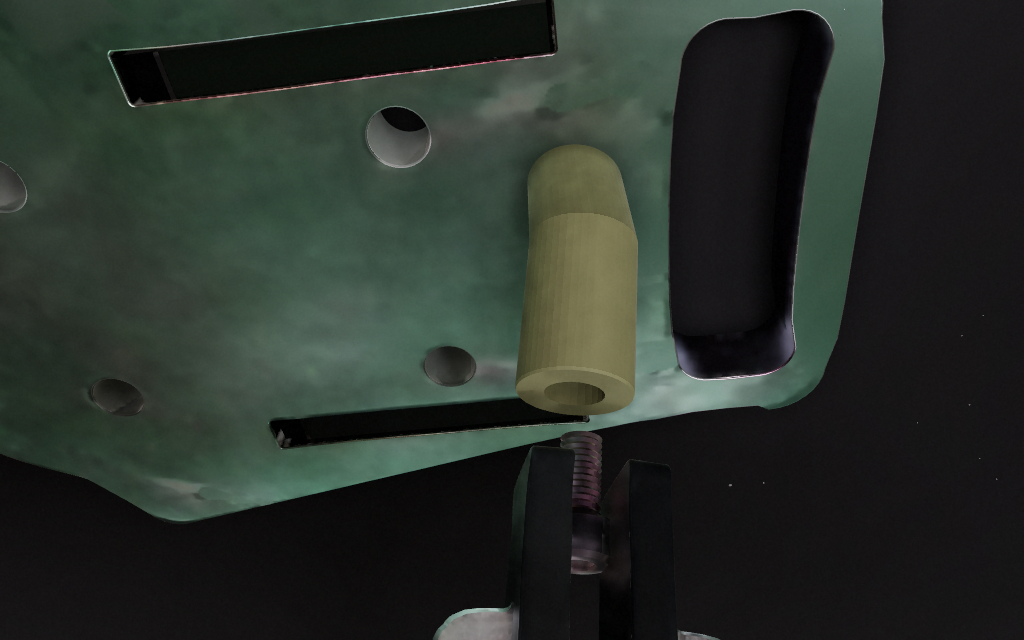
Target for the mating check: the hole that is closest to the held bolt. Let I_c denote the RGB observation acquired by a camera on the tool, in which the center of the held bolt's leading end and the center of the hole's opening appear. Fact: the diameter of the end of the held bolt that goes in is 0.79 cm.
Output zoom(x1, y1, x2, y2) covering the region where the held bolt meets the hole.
zoom(410, 300, 740, 630)
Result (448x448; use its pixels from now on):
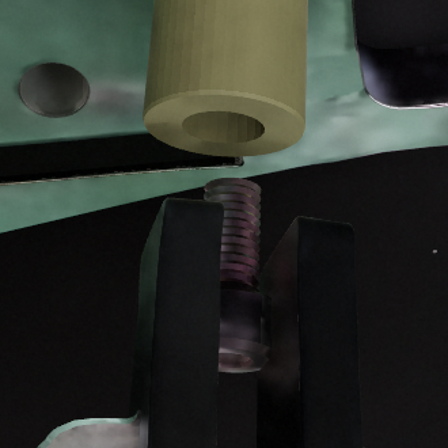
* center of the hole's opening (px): (223, 127)
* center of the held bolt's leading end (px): (232, 189)
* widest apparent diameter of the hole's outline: 83 px
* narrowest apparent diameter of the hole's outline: 32 px
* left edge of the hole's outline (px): (181, 125)
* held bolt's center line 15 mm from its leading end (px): (228, 294)
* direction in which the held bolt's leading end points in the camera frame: [0.08, -0.84, 0.54]
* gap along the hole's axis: 8.7 mm
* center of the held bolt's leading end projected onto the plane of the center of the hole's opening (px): (235, 131)
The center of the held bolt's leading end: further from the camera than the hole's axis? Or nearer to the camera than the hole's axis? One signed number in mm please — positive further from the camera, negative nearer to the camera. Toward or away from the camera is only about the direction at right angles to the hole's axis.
1.1
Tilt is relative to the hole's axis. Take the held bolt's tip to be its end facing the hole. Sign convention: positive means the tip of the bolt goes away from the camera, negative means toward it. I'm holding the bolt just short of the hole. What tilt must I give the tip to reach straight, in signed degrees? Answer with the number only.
-5.1
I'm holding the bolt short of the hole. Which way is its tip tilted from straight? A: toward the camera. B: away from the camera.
B
